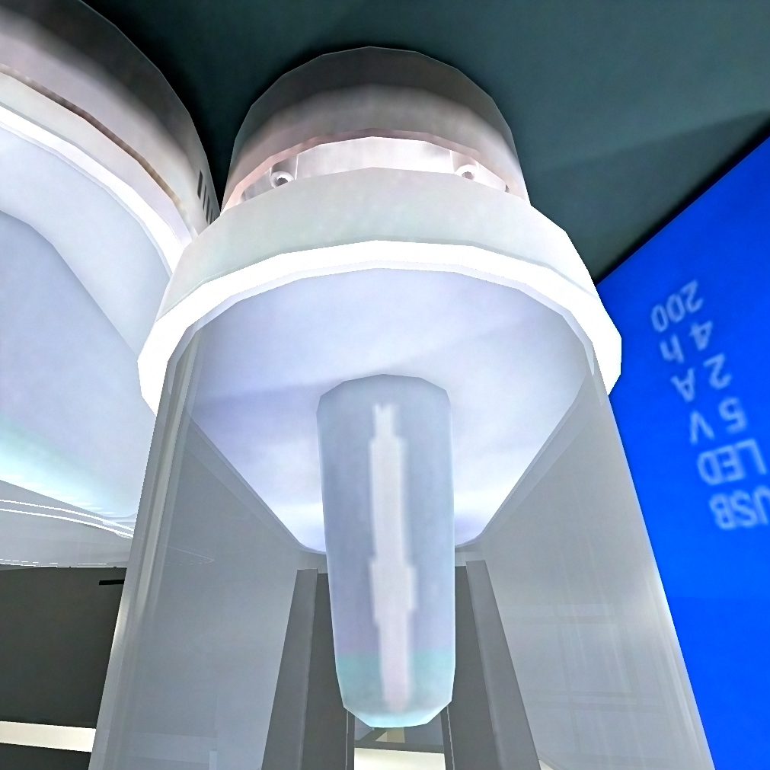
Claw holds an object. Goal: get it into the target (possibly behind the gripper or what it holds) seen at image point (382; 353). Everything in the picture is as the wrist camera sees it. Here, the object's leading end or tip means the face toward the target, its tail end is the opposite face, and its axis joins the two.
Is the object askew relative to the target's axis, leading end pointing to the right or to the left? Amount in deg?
left, 1°
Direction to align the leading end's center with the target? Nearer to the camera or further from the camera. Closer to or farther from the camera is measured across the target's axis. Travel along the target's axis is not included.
further
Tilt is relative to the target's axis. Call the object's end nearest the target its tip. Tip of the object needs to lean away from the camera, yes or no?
No
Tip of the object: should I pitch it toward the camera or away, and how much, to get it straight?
Toward, 7°
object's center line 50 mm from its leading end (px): (395, 643)
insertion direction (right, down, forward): [-0.04, -0.92, 0.40]
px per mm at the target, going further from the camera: 1.3
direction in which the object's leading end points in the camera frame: [-0.05, -0.86, 0.50]
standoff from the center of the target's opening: 41.9 mm
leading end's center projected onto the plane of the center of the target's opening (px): (381, 322)
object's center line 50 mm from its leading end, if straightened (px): (392, 642)
